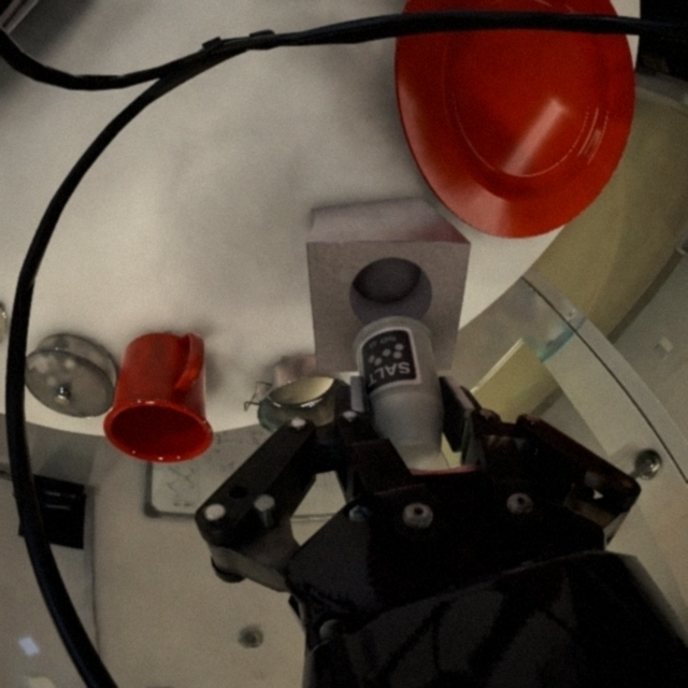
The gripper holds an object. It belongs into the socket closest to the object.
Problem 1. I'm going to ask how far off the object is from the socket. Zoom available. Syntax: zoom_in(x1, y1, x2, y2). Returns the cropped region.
zoom_in(230, 240, 510, 520)
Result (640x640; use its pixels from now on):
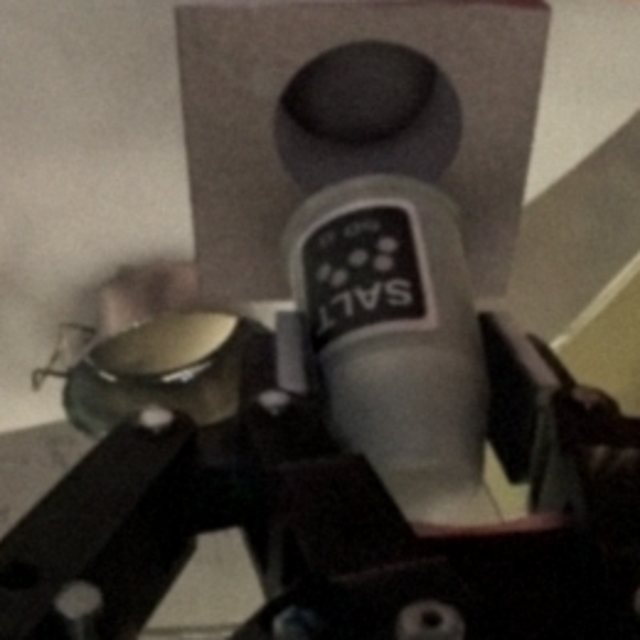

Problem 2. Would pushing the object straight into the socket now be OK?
No. Tilt the object's tail end 8° closer to the camera, pivoting on its leading end. Shift the object 0.4 cm right and 2.3 cm closer to the camera. Then guide it straight in.

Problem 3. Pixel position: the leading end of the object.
[373, 244]

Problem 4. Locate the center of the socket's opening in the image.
[369, 130]

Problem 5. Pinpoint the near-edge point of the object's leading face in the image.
[359, 172]

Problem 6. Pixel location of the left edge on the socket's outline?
[275, 148]

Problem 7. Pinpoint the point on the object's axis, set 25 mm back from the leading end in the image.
[386, 320]

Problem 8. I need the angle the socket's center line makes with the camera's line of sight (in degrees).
27

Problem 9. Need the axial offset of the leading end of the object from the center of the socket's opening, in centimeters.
1.7

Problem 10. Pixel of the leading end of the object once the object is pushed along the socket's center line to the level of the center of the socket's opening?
[367, 208]

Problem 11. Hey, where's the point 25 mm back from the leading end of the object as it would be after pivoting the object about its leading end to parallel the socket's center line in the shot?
[384, 309]
